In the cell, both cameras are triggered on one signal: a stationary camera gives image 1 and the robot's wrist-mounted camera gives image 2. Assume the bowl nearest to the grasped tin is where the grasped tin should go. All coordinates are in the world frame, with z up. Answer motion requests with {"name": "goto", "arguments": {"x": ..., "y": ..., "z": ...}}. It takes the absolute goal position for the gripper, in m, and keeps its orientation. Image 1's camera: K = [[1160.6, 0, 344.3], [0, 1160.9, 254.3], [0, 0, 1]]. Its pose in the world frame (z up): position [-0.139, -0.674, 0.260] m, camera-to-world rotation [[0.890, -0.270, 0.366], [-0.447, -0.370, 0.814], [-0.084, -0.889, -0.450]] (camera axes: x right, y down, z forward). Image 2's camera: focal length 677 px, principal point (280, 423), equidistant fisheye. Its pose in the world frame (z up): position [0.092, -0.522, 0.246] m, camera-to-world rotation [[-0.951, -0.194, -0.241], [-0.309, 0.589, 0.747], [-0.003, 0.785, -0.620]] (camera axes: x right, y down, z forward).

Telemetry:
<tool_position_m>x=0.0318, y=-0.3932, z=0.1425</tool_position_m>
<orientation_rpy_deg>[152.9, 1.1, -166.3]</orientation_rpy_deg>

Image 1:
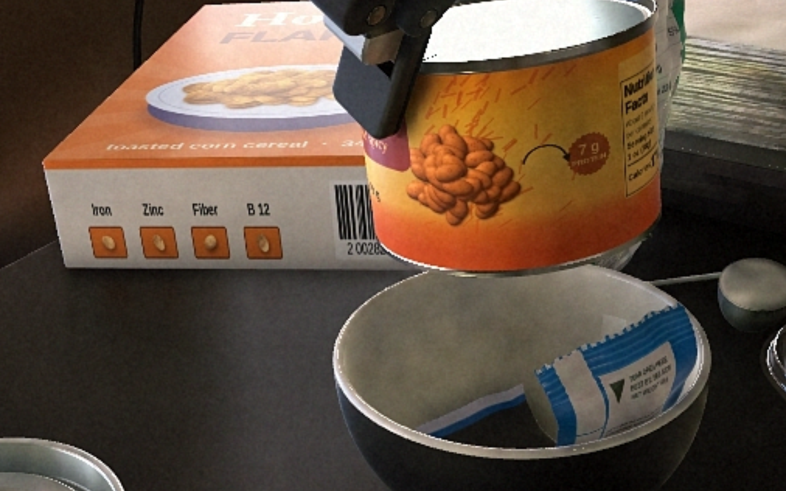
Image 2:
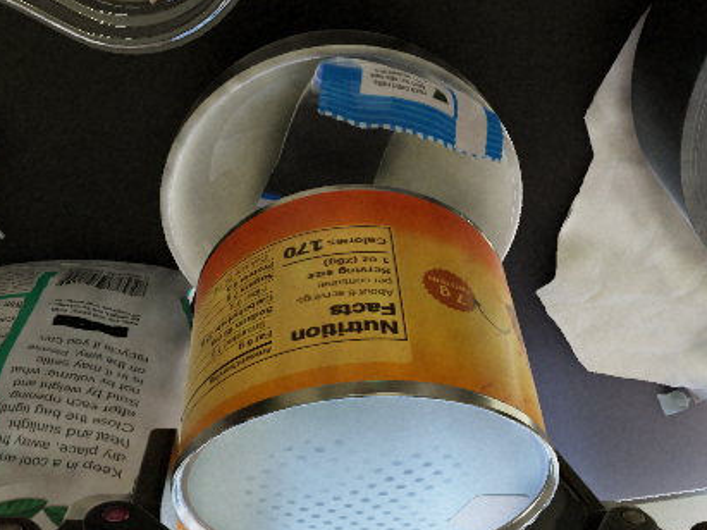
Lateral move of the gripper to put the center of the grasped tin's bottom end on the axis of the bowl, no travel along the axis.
{"name": "goto", "arguments": {"x": 0.0313, "y": -0.3935, "z": 0.1425}}
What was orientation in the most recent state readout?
[152.9, 1.1, -166.3]
